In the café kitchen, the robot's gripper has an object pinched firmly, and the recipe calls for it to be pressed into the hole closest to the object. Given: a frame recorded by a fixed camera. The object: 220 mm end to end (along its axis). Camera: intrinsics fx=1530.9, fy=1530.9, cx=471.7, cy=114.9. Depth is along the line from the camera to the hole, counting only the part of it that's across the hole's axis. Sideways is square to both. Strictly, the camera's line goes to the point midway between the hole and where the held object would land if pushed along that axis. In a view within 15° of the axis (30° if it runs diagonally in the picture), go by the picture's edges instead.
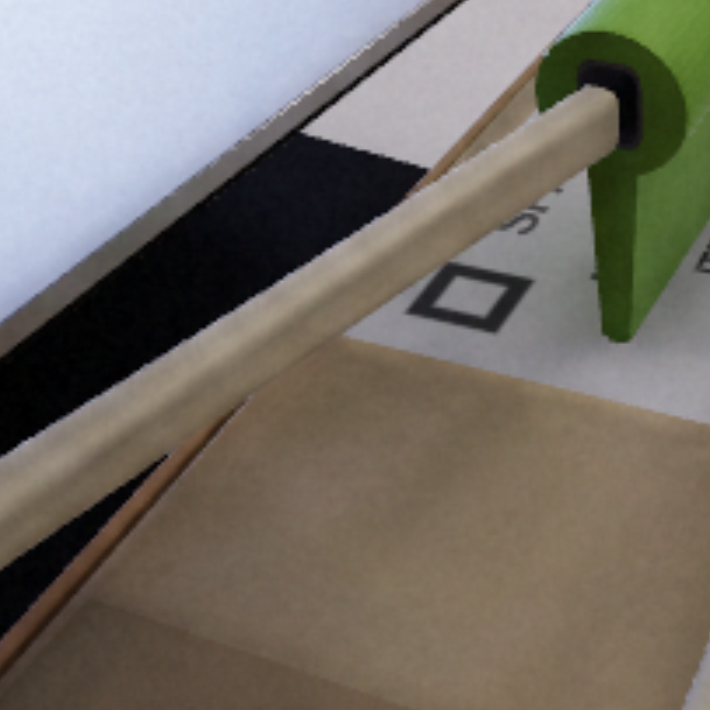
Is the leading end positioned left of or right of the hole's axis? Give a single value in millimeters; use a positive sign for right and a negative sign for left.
0.2
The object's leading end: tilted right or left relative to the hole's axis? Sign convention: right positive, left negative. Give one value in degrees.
11
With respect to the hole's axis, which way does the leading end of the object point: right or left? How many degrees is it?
11° right
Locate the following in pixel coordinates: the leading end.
x=602, y=116
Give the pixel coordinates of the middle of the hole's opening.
x=609, y=105
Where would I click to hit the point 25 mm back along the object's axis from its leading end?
x=403, y=245
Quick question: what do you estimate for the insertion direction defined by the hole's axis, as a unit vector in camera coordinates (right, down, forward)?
[0.45, -0.46, 0.77]
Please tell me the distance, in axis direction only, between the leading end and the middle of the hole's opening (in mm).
1.9
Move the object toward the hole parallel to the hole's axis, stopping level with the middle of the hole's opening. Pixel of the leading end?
x=611, y=105
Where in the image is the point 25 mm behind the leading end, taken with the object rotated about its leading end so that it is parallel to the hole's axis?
x=465, y=281
